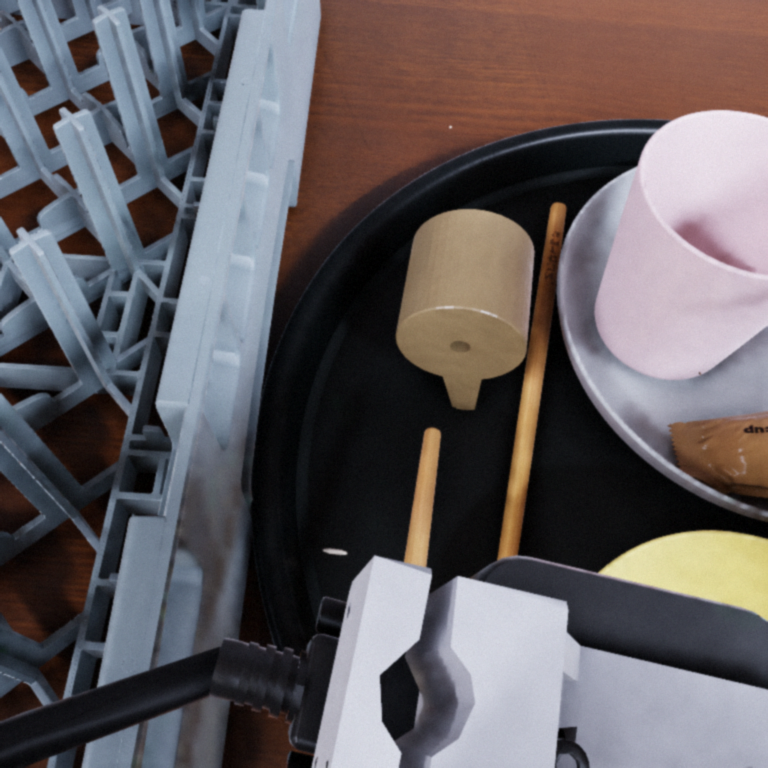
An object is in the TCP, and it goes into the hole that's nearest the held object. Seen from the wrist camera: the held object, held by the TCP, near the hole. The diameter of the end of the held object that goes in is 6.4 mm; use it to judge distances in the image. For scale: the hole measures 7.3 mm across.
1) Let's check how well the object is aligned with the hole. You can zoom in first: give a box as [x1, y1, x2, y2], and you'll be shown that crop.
[320, 320, 570, 570]
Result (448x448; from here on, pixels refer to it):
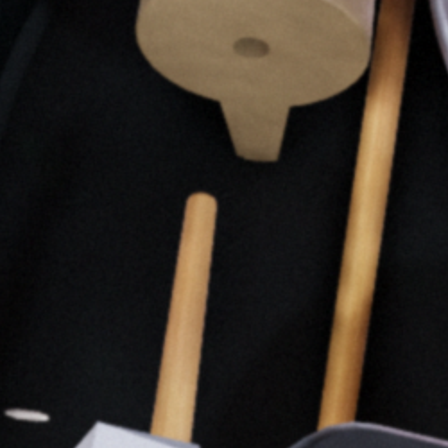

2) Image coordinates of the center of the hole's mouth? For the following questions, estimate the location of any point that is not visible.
(251, 47)

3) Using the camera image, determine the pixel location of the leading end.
(202, 198)

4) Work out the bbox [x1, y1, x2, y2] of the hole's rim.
[232, 37, 269, 58]

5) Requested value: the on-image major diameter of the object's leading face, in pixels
30 px

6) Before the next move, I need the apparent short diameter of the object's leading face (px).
17 px

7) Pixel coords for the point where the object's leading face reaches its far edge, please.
(201, 206)

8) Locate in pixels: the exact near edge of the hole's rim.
(252, 37)

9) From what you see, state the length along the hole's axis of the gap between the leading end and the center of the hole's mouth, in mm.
33.0 mm

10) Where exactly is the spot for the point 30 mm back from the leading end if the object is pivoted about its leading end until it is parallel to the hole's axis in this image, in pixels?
(180, 350)

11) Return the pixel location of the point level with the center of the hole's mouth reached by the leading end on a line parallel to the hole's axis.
(223, 50)

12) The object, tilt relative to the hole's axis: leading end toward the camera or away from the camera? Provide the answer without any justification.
away

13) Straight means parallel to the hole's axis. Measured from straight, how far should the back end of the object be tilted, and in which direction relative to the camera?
7.5°, away from the camera

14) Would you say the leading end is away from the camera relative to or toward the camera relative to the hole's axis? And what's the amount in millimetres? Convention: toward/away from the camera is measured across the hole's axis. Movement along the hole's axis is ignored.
away, 2.3 mm

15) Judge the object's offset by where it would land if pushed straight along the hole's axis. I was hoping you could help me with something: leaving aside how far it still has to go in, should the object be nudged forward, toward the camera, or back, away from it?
forward

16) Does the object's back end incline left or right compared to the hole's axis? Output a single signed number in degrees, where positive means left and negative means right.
-0.5
